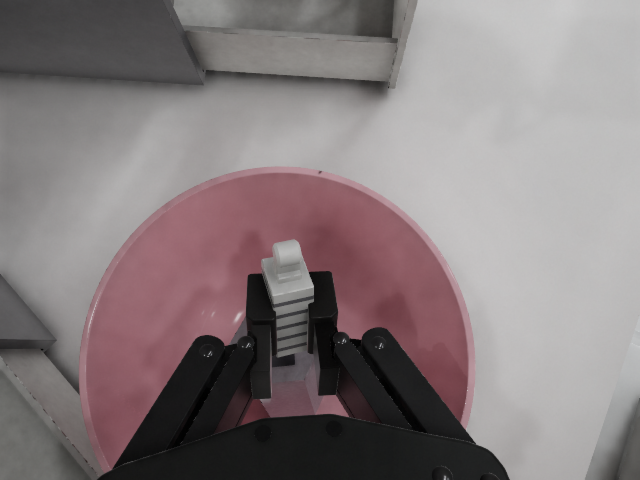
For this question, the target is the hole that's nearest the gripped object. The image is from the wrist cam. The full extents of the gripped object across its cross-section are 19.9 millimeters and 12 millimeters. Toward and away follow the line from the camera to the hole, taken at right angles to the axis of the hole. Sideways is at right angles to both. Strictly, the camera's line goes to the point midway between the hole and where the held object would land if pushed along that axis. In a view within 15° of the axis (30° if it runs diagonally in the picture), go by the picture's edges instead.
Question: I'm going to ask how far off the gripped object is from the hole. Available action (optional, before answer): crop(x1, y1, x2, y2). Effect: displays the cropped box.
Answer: crop(130, 190, 420, 480)
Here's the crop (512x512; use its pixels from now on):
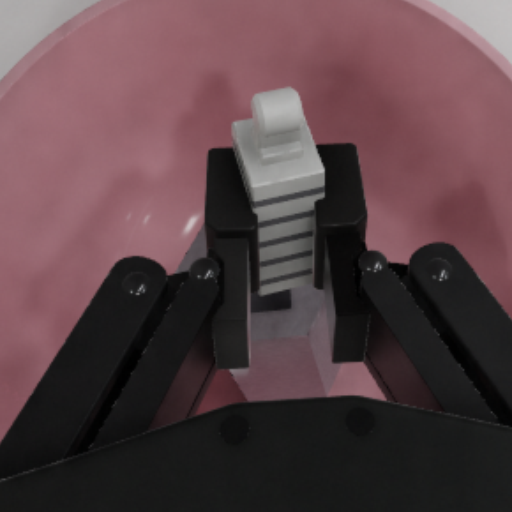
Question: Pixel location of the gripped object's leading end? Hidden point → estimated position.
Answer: x=277, y=243
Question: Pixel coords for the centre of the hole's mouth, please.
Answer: x=259, y=266
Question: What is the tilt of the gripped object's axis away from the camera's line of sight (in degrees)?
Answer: 34
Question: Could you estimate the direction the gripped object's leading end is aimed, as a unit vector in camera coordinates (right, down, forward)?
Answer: [-0.04, 0.69, 0.73]
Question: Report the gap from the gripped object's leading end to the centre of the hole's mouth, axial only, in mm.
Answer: 36
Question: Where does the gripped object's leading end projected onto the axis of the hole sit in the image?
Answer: x=230, y=191
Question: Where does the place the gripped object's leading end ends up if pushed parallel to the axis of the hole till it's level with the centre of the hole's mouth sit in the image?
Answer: x=300, y=313
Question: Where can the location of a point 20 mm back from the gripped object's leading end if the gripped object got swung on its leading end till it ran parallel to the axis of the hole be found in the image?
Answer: x=261, y=192
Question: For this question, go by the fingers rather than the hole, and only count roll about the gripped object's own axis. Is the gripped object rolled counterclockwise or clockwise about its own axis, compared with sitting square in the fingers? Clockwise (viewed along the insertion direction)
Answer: Counterclockwise
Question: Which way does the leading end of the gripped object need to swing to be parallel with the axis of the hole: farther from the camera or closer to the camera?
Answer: Farther
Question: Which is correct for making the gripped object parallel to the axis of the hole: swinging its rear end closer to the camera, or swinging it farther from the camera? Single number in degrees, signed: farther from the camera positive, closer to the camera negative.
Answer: -7
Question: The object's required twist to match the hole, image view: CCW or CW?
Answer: CW
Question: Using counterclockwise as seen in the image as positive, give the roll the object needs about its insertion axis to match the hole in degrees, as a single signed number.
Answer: -13
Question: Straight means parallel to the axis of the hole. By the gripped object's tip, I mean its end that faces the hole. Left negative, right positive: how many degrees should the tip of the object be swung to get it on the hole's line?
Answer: 10°
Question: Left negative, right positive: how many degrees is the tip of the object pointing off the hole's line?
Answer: -10°
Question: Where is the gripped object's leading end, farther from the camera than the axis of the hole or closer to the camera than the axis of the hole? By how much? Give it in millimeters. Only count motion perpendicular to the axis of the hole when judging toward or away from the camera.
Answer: 14 mm closer
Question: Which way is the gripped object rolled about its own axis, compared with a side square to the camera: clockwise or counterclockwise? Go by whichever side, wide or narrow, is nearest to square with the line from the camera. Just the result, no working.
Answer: Counterclockwise
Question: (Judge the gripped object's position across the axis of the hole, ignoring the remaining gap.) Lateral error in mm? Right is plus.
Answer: 5 mm
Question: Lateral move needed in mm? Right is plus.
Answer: -5 mm
